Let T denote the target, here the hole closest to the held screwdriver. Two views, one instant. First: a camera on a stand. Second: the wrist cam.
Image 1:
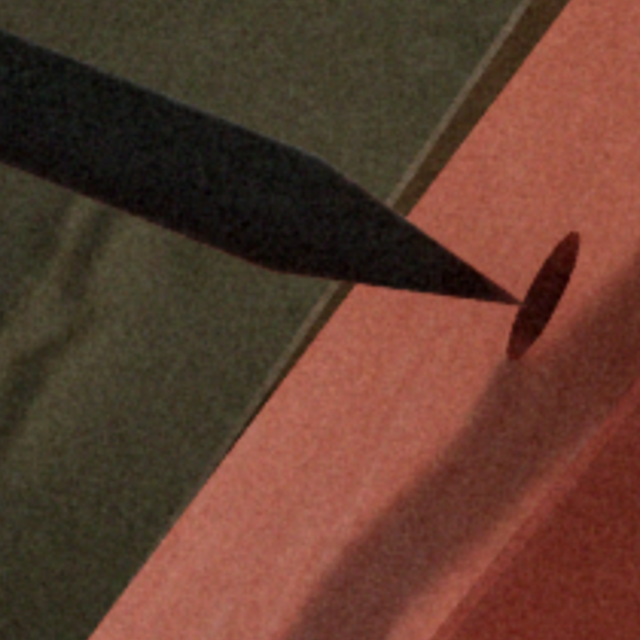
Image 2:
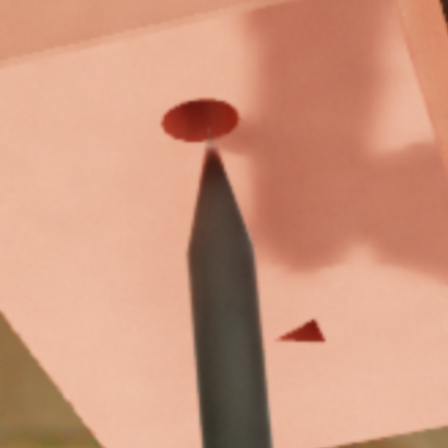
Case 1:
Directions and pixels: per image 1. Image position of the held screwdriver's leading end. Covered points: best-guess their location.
x=530, y=307

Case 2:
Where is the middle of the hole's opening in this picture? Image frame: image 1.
x=543, y=296

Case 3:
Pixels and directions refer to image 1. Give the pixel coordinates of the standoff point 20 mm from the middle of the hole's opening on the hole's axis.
x=174, y=105

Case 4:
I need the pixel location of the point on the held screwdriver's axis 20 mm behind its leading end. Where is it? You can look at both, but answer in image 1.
x=137, y=152

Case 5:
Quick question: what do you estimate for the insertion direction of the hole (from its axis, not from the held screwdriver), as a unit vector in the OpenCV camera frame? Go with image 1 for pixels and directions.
[0.88, 0.44, 0.18]

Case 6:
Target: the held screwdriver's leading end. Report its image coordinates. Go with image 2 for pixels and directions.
x=209, y=125

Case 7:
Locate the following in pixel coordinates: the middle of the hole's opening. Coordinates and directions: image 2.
x=200, y=120

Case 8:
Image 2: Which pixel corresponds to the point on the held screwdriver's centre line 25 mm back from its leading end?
x=234, y=397

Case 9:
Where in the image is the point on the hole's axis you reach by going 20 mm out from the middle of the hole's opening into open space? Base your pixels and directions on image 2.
x=222, y=320

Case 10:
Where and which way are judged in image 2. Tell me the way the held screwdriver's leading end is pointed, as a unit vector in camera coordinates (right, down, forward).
[-0.07, -0.93, 0.35]

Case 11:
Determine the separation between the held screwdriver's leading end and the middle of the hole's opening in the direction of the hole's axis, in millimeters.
0.4 mm

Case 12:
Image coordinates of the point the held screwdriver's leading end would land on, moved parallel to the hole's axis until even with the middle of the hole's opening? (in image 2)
x=208, y=122

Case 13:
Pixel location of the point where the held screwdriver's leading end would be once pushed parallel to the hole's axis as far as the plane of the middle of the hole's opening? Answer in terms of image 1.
x=536, y=311

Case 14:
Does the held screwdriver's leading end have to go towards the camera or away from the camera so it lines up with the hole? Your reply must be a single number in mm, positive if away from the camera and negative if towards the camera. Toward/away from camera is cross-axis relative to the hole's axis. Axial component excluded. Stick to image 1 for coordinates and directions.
0.2

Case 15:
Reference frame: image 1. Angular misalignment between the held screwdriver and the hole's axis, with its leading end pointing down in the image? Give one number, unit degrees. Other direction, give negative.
-6

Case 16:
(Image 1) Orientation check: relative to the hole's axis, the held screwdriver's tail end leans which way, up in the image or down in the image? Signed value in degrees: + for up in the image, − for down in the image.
-6

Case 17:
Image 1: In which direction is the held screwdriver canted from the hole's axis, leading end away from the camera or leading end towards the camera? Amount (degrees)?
Towards, 8°

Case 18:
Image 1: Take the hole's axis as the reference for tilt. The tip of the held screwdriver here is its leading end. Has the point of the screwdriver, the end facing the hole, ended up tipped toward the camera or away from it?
Toward the camera

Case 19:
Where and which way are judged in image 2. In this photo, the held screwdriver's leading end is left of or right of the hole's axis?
Right

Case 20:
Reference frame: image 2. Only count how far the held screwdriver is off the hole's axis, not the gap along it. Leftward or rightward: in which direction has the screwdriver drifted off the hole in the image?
Rightward

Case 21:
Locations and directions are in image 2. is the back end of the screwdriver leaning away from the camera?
yes

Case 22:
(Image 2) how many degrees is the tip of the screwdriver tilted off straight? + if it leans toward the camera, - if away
+10°
